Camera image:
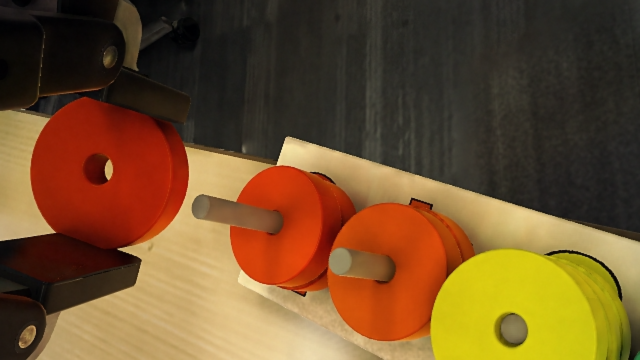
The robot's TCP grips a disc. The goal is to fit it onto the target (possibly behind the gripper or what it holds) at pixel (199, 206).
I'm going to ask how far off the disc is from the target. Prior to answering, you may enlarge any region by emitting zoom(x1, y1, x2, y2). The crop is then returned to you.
zoom(20, 50, 280, 310)
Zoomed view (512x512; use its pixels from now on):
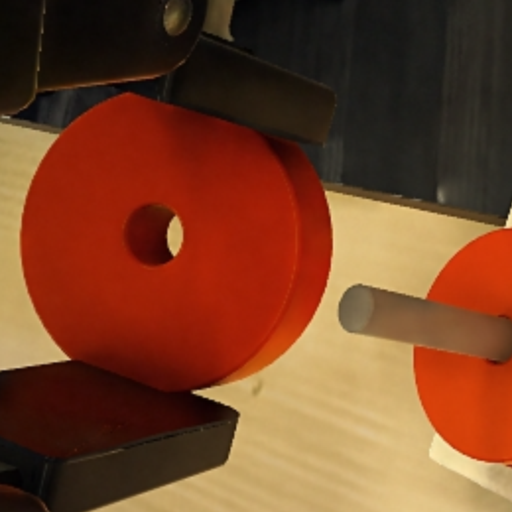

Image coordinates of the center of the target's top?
[353, 307]

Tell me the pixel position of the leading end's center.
[198, 242]

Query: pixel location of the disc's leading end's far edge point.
[68, 221]

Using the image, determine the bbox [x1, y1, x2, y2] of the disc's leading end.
[67, 98, 334, 386]

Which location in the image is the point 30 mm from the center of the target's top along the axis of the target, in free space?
[167, 269]

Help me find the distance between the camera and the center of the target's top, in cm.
17.6 cm

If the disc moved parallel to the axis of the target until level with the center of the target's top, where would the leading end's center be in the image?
[318, 270]

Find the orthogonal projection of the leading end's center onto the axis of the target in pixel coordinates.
[232, 283]

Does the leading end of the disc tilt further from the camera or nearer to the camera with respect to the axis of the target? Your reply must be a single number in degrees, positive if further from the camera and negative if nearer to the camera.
26

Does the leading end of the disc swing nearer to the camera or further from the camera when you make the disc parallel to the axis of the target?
nearer

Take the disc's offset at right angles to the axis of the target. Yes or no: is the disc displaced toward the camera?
No

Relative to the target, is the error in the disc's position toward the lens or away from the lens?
Away from the lens

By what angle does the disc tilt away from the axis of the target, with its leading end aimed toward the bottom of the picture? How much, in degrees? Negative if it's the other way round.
-6

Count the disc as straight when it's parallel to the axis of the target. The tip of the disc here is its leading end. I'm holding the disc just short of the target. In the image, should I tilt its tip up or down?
Down

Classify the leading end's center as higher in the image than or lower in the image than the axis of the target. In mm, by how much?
4.0 mm higher
